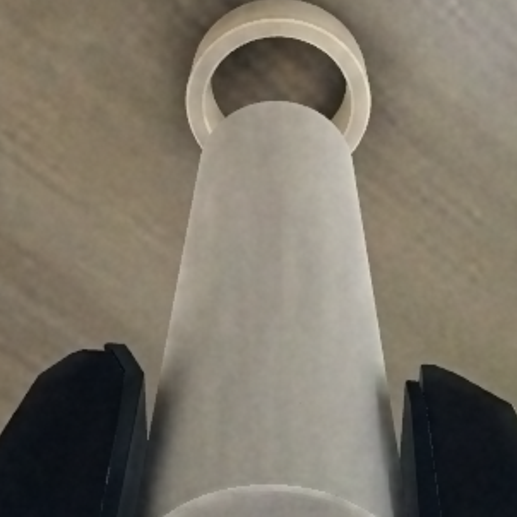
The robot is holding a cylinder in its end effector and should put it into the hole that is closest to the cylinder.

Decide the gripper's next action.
It's lined up and straight, so push it straight in.
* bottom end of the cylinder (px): [276, 170]
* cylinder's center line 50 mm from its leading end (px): [272, 339]
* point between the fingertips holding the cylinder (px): [272, 429]
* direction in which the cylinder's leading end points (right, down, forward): [0.01, -0.38, 0.93]
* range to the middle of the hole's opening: 19.9 cm
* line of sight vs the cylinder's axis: 28°
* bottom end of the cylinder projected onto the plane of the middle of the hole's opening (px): [278, 107]
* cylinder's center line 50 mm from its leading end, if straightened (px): [269, 341]
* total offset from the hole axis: 0.0001 m
